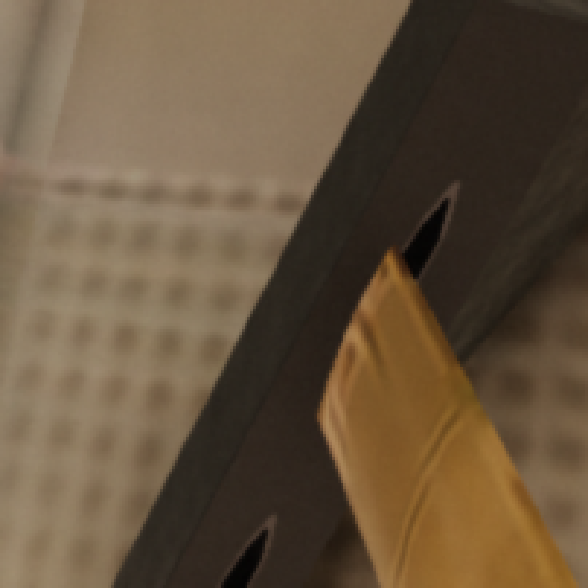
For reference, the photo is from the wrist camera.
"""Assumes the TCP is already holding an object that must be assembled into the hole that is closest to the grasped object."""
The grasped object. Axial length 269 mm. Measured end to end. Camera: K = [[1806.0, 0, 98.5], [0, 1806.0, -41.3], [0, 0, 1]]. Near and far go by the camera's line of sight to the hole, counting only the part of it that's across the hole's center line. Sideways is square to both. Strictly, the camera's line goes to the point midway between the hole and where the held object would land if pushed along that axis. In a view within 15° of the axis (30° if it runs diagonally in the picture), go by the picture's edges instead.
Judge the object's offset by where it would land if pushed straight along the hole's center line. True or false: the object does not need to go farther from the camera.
False
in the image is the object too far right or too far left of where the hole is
too far left
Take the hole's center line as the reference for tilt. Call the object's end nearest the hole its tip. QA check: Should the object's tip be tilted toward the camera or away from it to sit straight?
The tip should be tilted 13° toward the camera.
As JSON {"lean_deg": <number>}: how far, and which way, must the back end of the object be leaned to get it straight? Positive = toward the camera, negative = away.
{"lean_deg": -13}
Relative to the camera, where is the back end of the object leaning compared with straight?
Toward the camera
